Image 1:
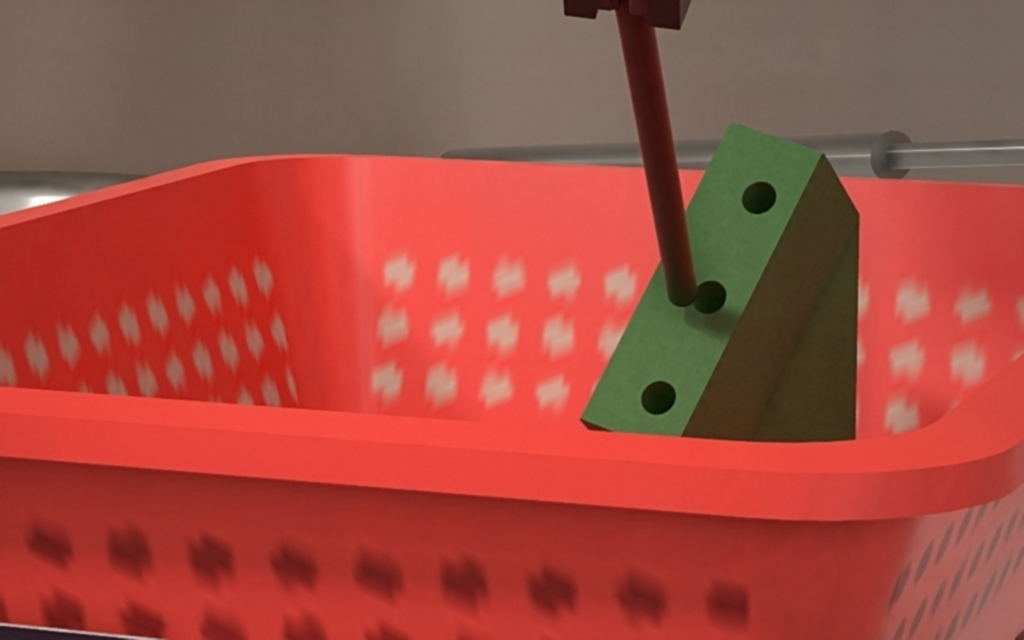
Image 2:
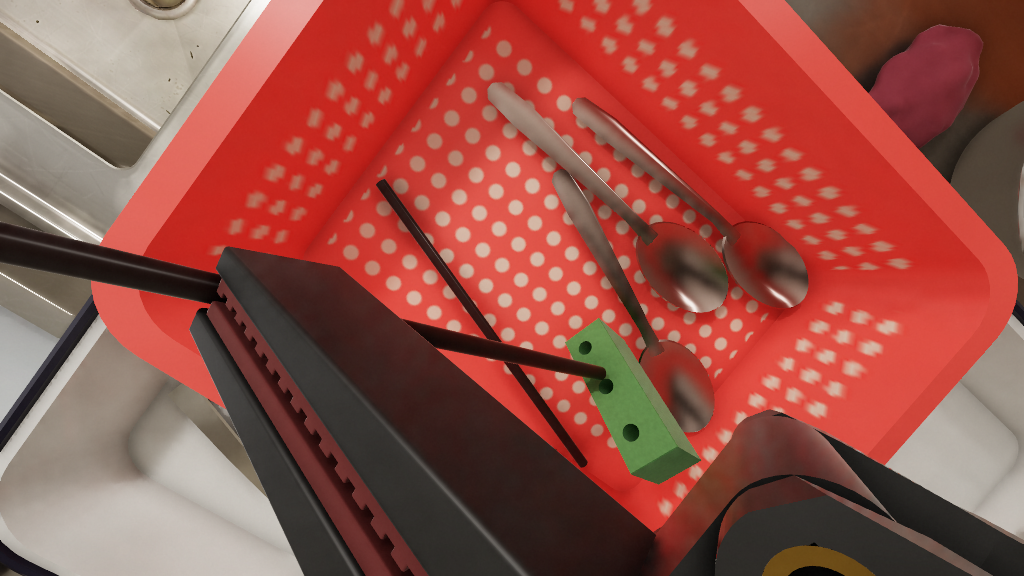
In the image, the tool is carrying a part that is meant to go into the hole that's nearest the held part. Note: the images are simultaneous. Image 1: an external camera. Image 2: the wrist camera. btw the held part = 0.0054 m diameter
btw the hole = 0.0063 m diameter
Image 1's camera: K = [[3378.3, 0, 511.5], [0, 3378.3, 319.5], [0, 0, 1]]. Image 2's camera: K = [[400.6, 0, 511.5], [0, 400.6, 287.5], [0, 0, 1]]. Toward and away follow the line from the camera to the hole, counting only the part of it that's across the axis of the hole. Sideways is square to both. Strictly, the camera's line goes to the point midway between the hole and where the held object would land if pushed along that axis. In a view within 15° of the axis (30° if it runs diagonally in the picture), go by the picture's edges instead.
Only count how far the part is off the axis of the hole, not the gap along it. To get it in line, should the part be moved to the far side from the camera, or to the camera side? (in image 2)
To the camera side, 1.5 mm.
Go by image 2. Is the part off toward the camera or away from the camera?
away from the camera
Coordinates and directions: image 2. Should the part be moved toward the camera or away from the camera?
toward the camera
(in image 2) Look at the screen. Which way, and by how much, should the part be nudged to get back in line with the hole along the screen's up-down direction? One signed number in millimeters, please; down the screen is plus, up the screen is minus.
+3.1 mm
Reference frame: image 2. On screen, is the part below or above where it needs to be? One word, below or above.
above
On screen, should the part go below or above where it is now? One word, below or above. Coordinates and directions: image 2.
below
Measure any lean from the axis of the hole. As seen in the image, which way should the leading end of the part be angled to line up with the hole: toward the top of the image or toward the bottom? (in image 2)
bottom
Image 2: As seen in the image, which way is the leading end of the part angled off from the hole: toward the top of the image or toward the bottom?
top
